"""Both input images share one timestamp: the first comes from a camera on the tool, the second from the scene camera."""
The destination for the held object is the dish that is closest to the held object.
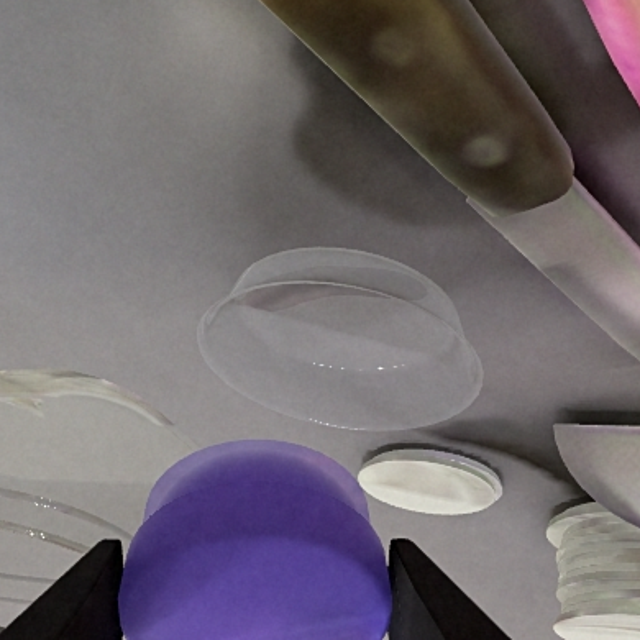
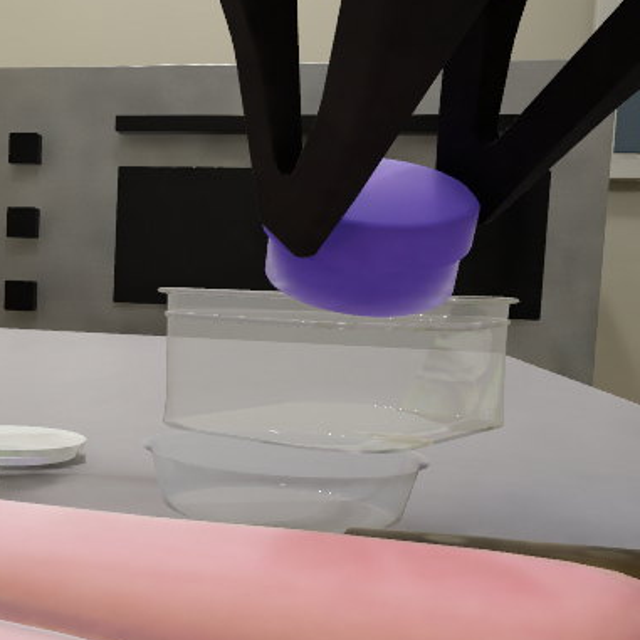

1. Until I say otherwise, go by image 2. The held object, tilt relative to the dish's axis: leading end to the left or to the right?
left
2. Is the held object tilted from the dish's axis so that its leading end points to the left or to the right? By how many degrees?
5° left
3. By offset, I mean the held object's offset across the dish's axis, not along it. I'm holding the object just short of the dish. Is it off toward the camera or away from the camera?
It's off toward the camera.
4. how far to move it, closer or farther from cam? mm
farther, 3 mm
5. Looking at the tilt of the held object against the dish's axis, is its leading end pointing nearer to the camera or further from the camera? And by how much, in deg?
25° further
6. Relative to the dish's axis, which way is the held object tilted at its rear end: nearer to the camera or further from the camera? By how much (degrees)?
25° nearer
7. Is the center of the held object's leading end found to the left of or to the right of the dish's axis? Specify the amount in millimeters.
13 mm right
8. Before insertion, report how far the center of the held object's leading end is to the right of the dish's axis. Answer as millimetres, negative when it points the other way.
13
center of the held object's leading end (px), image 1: (257, 520)
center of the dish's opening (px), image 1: (335, 365)
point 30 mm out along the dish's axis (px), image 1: (311, 506)
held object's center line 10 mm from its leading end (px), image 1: (256, 572)
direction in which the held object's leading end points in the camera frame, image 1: [-0.01, -0.49, 0.87]
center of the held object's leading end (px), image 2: (357, 275)
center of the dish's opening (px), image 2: (282, 450)
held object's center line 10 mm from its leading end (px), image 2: (365, 229)
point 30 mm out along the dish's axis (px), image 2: (290, 309)
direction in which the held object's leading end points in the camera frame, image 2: [-0.02, 0.86, 0.50]
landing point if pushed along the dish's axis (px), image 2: (346, 458)
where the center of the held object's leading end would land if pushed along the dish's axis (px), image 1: (297, 331)
